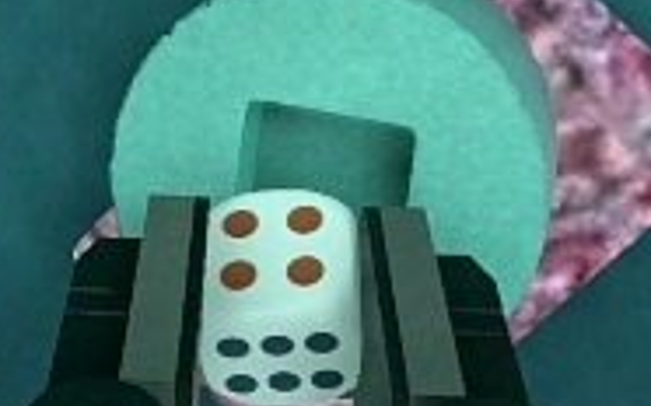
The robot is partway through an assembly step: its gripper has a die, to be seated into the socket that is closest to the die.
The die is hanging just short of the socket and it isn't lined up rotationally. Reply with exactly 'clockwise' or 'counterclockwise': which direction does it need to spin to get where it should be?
clockwise

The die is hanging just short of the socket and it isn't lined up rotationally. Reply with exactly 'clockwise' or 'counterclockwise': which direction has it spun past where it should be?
counterclockwise

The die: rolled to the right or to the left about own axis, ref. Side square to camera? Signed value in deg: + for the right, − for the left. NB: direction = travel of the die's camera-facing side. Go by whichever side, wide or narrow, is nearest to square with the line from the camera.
-8

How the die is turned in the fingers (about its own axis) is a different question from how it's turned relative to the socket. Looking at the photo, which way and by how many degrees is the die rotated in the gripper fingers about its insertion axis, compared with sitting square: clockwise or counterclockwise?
counterclockwise, 10°

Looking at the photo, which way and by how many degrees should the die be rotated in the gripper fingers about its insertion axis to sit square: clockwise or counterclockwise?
clockwise, 10°

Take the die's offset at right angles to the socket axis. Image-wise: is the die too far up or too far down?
Too far up

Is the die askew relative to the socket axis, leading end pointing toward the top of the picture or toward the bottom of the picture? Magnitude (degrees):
up, 29°

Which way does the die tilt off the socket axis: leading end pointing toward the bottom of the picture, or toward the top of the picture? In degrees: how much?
up, 29°

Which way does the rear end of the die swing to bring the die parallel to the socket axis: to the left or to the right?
left

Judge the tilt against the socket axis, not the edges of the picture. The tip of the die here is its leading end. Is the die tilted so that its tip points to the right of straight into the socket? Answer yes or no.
no

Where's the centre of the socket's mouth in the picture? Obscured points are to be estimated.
(320,194)

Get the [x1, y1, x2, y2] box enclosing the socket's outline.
[227, 96, 418, 291]

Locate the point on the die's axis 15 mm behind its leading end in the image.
(279,342)

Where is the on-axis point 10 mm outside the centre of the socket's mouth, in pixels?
(304,220)

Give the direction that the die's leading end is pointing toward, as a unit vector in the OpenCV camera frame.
[0.06, -0.68, 0.73]

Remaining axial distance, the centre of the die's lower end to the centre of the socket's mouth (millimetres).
22 mm

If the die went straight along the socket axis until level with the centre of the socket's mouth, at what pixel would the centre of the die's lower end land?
(321,176)
